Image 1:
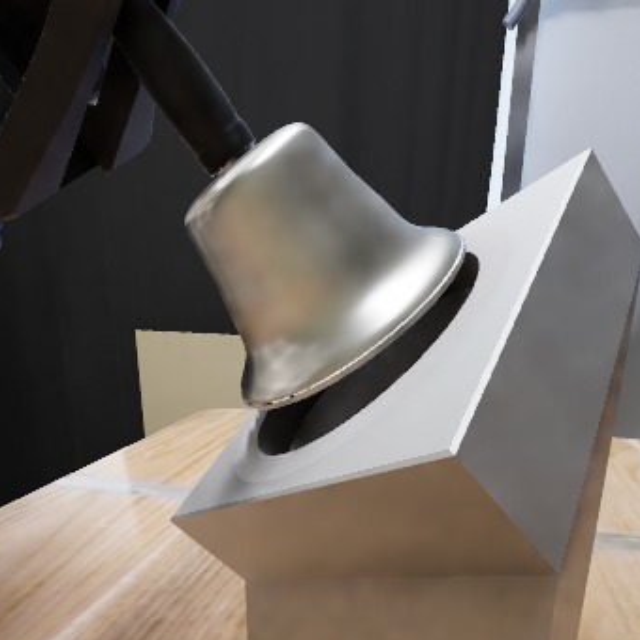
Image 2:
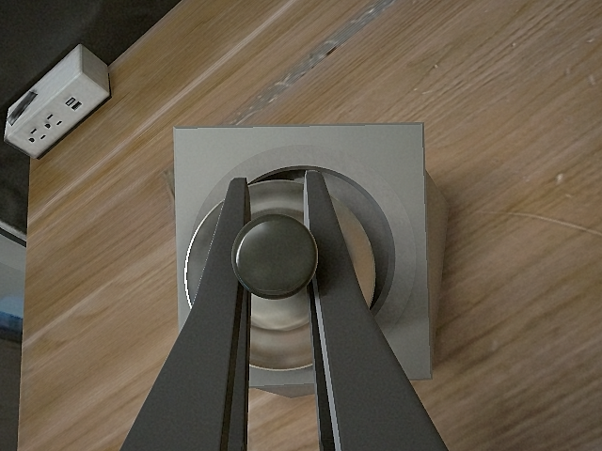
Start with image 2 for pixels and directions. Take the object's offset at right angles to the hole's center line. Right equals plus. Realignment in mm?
9.9 mm
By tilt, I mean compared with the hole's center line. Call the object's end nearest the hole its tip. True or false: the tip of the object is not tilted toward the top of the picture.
True
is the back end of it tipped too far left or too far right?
left
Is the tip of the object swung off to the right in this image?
Yes.
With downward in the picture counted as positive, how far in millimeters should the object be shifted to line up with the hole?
-6.0 mm
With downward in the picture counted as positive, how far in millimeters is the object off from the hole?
+6.0 mm
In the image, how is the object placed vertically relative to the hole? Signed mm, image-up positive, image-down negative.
-6.0 mm
